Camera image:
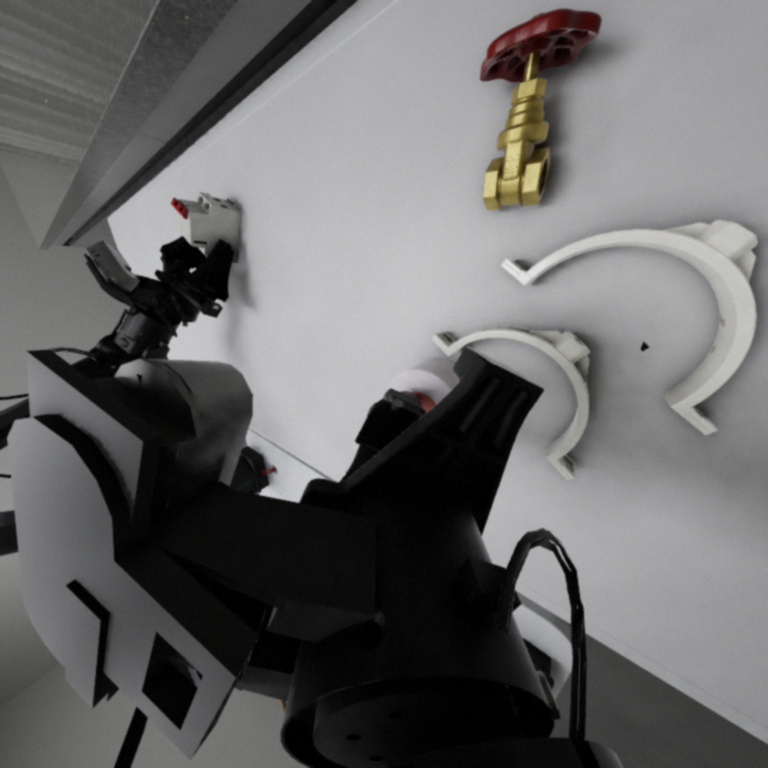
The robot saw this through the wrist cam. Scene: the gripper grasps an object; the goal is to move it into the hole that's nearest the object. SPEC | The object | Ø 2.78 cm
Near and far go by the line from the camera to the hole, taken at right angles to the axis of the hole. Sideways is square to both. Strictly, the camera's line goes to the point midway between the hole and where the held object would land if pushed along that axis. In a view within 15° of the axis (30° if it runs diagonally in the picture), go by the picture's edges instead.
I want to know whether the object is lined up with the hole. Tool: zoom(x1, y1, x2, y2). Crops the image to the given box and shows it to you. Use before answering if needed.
zoom(370, 350, 470, 450)
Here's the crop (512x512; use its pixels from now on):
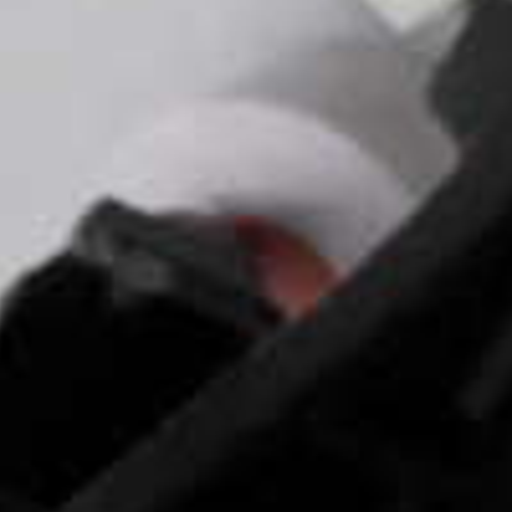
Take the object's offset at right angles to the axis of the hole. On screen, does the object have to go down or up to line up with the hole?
Down
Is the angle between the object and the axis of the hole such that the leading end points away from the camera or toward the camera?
away
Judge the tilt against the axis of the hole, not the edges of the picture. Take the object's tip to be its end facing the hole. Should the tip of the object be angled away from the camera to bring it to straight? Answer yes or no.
no
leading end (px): (184, 291)
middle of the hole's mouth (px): (253, 314)
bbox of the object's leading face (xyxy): [106, 207, 267, 374]
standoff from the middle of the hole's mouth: 10.9 mm
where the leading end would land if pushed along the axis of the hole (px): (218, 268)
